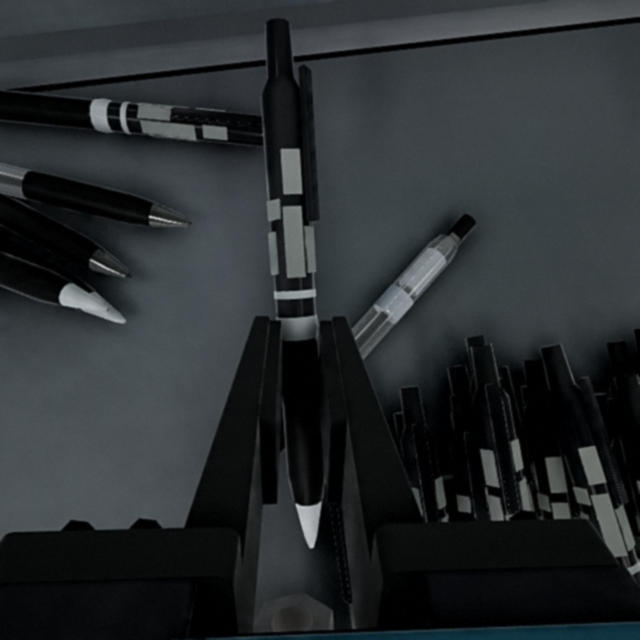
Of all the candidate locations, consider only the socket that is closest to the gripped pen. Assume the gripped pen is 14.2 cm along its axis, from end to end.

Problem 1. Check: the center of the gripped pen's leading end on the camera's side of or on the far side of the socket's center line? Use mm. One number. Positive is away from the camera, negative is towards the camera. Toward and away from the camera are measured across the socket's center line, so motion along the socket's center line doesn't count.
7

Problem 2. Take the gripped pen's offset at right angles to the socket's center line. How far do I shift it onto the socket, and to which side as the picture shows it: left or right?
7 mm to the left

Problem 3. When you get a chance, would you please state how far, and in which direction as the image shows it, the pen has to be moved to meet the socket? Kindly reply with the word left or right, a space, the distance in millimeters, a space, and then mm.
left 7 mm

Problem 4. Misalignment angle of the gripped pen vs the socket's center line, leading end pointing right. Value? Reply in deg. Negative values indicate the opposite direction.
1

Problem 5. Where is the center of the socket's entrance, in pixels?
(292, 621)

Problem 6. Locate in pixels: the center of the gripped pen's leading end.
(311, 546)

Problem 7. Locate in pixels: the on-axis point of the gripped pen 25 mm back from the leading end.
(306, 465)

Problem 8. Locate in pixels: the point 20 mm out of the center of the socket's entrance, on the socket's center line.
(288, 555)

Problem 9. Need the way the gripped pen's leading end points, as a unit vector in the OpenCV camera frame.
[0.06, 0.99, 0.12]

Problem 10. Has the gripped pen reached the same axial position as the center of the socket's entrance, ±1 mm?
No

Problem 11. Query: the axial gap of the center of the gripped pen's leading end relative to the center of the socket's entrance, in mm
17

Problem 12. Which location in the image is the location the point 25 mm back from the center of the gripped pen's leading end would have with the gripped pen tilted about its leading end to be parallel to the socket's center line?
(306, 465)

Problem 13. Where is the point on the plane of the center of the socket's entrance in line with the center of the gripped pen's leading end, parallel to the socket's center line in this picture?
(314, 600)
